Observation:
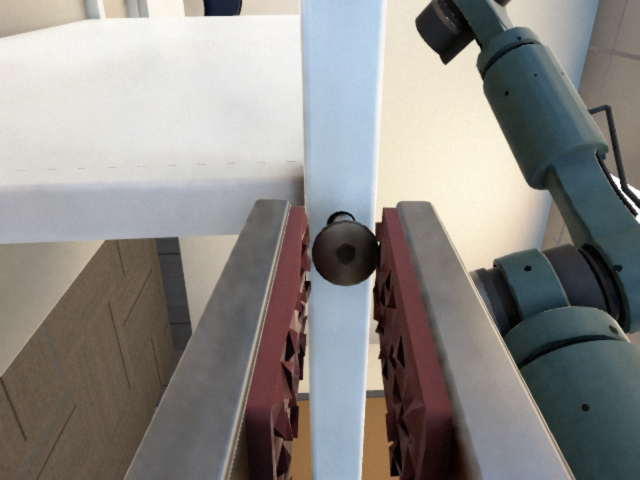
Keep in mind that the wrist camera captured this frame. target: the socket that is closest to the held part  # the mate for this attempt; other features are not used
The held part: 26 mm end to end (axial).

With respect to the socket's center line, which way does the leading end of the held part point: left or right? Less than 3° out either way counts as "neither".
neither
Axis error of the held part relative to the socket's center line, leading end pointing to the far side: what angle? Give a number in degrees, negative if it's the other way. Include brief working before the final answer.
Leading end at (343, 225)
20 mm back along its center line: (344, 245)
If it were straight, that would be at (354, 279)
The difference has a component of 31.9 px to the near side
At about 5.08 px/mm, that's 31.9 / 5.08 = 6.3 mm
Its back end leans asin(6.3 / 20) = 18° that way, so its leading end points to the far side
=> 18
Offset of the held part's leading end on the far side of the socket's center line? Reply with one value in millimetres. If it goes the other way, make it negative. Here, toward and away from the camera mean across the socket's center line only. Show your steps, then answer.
Leading end at (343, 225), socket at (341, 224)
Gap along the axis ≈ 5.4 mm
Pushed straight in, it lands at (340, 213)
Its miss has a component of 10.6 px to the near side
Scale that way ≈ 4.1 px/mm
Offset = 10.6 / 4.1 = 2.6 mm
=> -2.6
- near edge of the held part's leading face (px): (340, 213)
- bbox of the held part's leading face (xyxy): [331, 213, 354, 236]
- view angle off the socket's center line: 28°
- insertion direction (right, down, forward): [-0.05, -0.49, 0.87]
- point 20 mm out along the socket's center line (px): (351, 275)
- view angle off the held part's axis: 10°
